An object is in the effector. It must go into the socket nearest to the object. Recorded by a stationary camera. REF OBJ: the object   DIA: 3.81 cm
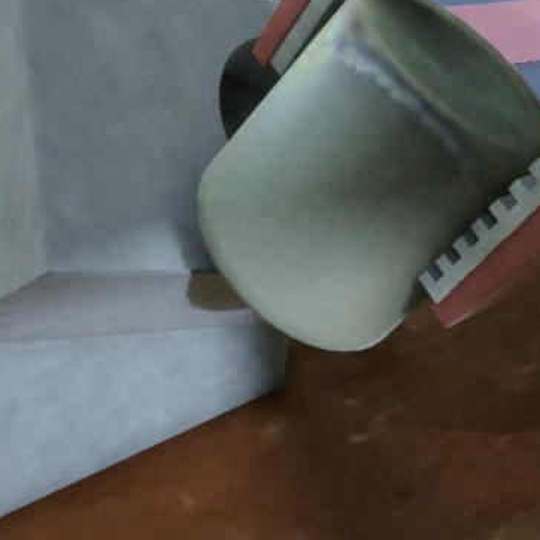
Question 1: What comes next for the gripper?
Swing the object's back end 17 degrees down in the image and 7 degrees towards the camera, pivoting on its leading end. Shift the object 18.3 mm up in the image and 28.0 mm away from the camera. Then guide it straight in.
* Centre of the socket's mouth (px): (299,127)
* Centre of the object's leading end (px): (296,248)
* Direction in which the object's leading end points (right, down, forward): [-0.58, 0.68, 0.44]
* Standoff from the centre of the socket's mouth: 11.1 mm
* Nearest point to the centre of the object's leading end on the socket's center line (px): (339,104)
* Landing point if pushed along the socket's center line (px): (251,269)
